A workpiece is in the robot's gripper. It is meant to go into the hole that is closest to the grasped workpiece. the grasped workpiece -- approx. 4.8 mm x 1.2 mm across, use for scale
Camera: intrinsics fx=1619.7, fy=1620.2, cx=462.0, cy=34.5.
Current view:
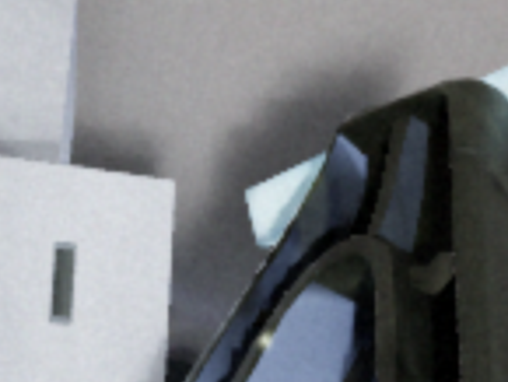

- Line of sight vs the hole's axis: 37°
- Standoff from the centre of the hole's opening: 14.0 mm
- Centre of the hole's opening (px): (63, 282)
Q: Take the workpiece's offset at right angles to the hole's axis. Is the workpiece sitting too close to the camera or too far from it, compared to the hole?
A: Too far
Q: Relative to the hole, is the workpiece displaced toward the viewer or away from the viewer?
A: Away from the viewer
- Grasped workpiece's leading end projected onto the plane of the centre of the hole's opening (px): (141, 230)
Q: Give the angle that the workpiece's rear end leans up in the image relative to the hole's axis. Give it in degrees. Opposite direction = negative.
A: +15
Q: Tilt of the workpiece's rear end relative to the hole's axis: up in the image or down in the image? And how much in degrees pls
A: 15° up
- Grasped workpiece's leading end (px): (255, 219)
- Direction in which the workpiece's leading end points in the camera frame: [-0.74, 0.38, 0.56]
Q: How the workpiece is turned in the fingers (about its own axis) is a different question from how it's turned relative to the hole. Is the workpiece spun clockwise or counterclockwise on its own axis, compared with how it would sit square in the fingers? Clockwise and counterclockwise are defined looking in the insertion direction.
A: Counterclockwise
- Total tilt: 15°
